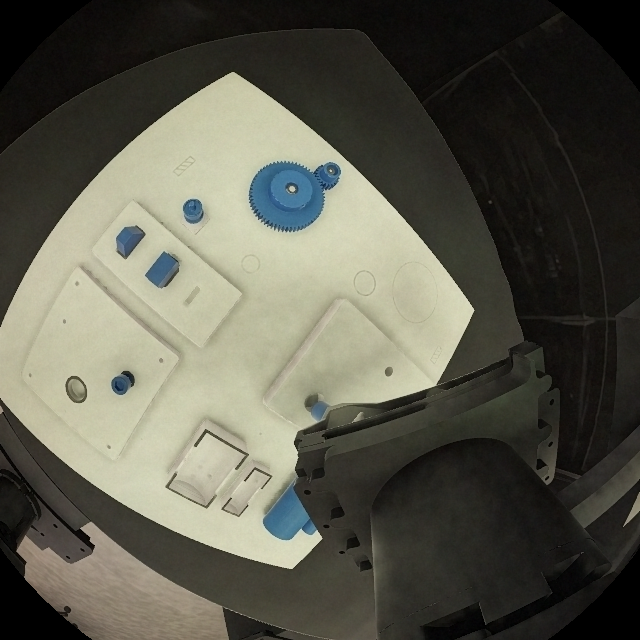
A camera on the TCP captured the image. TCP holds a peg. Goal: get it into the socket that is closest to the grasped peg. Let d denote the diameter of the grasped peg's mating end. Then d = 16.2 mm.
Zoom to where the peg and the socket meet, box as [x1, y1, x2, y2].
[280, 350, 380, 450]
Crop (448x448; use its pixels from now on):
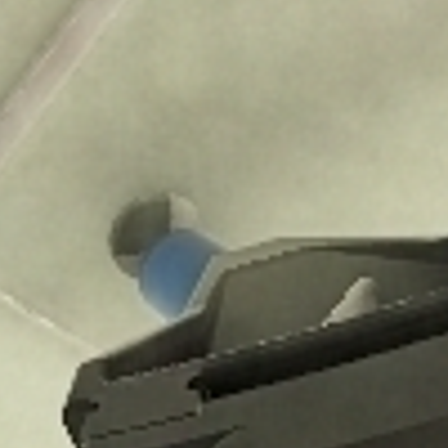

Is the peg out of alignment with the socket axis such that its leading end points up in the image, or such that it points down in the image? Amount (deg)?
4.7° down

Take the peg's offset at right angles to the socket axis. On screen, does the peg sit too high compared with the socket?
No

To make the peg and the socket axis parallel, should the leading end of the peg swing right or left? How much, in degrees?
0.5° left
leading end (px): [181, 273]
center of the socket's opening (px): [155, 237]
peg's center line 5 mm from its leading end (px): [192, 280]
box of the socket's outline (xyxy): [110, 192, 198, 280]
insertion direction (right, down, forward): [-0.37, -0.03, 0.93]
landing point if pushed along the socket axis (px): [157, 251]
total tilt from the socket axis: 4.7°
